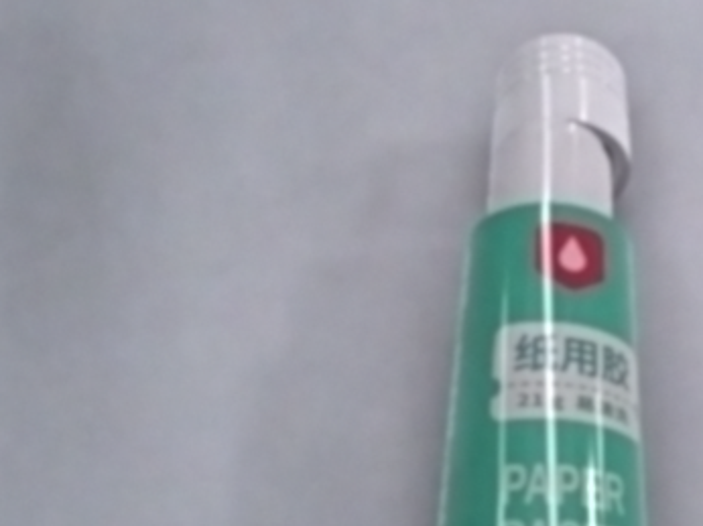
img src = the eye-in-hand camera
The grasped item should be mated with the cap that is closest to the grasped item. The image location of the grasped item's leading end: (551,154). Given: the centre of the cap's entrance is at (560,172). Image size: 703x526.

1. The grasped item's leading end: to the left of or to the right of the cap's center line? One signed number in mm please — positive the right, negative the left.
-2

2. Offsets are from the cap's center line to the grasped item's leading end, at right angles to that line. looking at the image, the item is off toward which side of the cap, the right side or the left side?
the left side

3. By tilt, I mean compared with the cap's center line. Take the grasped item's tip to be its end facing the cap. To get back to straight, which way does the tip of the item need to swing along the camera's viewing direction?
Away from the camera

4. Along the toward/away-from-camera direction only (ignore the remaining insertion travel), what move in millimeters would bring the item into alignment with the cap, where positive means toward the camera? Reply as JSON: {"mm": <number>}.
{"mm": -9}

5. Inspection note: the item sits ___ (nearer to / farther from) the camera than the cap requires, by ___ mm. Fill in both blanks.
Nearer to, 9 mm
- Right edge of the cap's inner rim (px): (619,173)
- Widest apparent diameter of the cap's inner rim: 117 px
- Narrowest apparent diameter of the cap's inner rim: 84 px
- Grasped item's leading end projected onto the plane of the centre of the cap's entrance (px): (551,134)
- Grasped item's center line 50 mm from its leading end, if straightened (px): (545,433)
